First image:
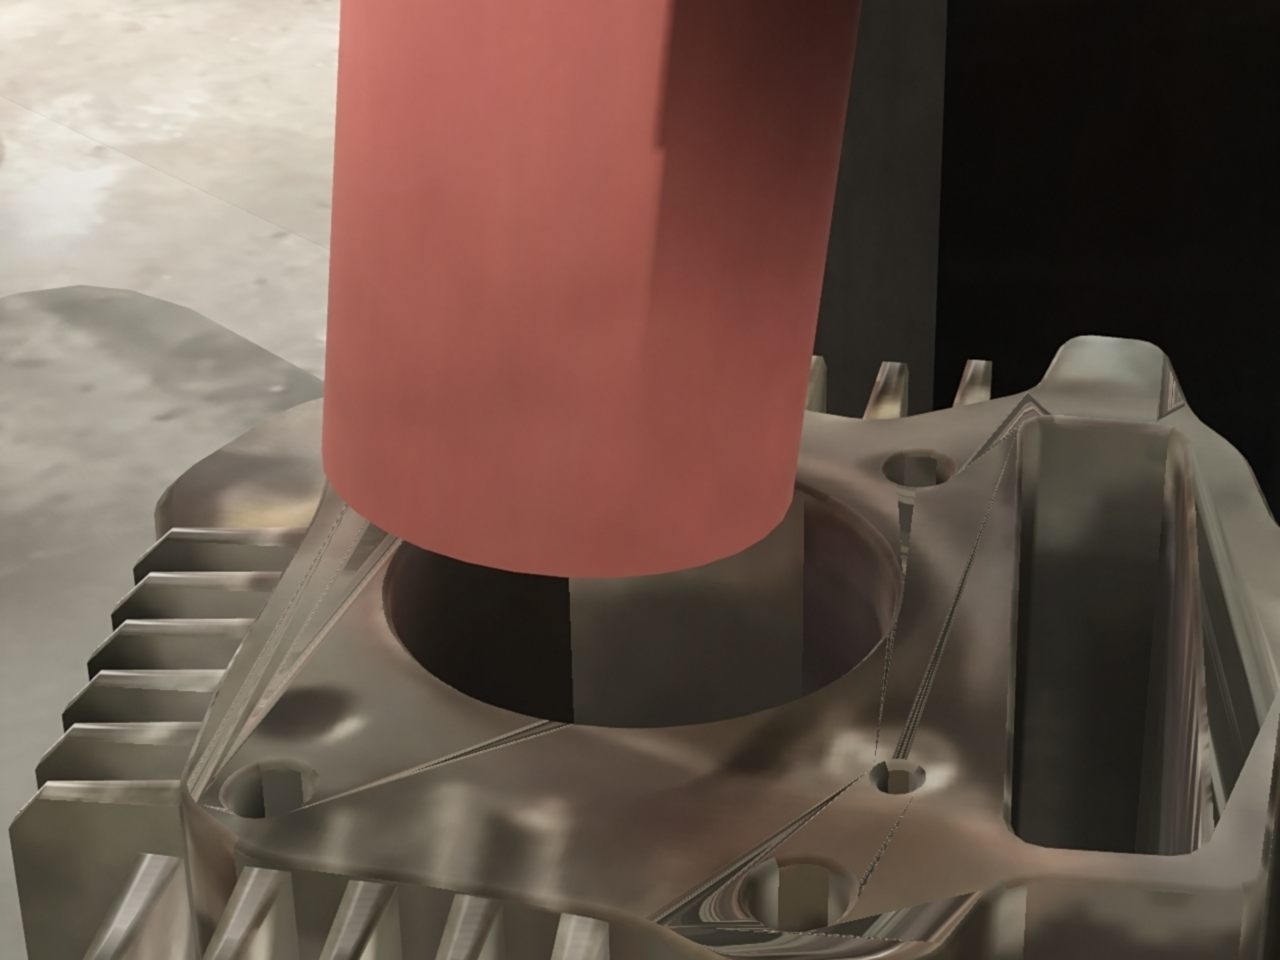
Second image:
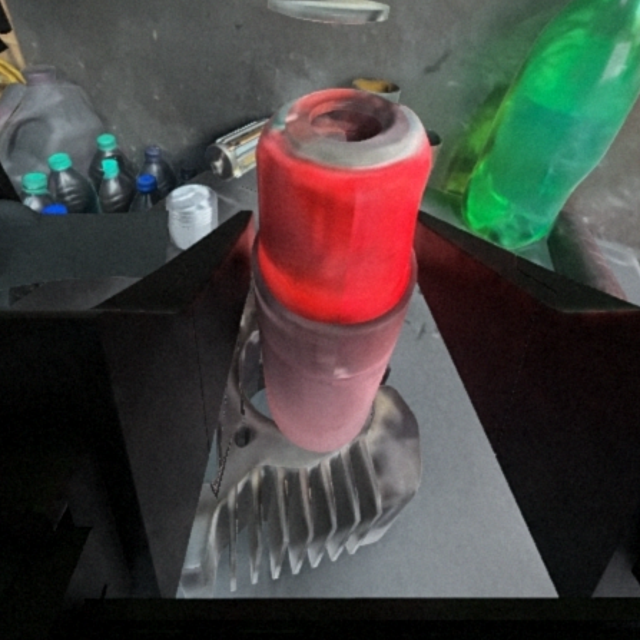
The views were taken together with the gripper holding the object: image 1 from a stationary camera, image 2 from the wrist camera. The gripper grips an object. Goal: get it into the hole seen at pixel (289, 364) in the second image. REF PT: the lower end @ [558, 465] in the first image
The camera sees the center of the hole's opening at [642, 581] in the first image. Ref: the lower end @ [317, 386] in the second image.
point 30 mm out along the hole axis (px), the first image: [636, 294]
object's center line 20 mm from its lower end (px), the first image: [575, 276]
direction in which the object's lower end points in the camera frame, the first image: [-0.09, 0.89, 0.44]
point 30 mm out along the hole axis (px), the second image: [295, 327]
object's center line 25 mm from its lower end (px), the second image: [320, 361]
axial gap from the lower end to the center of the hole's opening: 0.0045 m
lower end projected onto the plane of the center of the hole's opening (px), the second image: [316, 391]
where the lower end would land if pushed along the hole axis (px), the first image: [559, 505]
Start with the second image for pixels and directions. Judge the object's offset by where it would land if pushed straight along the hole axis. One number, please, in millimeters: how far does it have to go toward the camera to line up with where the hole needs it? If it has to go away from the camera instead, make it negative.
-8.0 mm
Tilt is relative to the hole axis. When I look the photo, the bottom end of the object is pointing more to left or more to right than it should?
right
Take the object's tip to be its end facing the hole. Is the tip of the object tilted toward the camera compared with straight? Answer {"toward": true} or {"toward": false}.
{"toward": false}
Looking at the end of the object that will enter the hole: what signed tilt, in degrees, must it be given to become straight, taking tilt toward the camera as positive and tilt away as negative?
6.2°
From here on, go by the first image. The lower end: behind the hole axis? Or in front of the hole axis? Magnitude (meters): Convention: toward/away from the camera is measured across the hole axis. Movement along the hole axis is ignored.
0.0148 m behind
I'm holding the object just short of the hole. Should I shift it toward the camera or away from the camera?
I should shift it toward the camera.
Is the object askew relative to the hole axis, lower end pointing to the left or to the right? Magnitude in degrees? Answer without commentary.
6.4 degrees left
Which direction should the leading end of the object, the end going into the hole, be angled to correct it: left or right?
right
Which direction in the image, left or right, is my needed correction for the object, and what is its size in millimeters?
Right, 7.7 mm
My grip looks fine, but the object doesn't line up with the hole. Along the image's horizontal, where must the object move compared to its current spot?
To the right of it.
